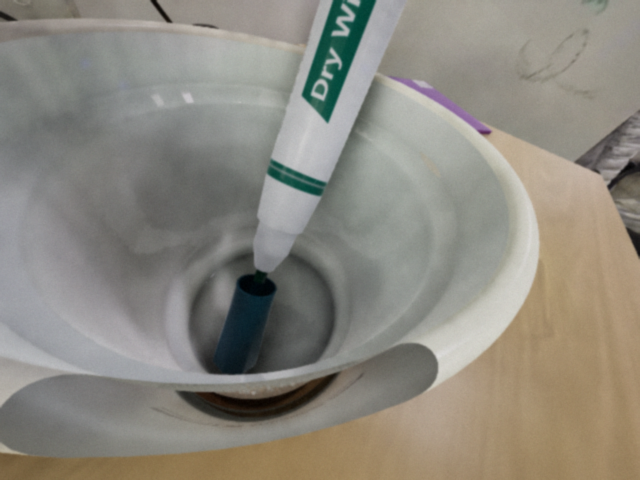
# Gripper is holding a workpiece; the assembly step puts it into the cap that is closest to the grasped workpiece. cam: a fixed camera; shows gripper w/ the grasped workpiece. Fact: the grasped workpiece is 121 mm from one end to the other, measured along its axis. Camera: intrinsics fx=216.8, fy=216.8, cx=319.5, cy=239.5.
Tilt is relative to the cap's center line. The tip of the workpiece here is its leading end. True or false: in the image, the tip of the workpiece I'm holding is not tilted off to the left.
False

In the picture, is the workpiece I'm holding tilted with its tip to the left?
Yes

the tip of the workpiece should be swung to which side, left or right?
right

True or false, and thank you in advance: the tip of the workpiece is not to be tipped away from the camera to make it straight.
True

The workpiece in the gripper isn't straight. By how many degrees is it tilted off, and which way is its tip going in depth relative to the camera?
2°, tip away from the camera
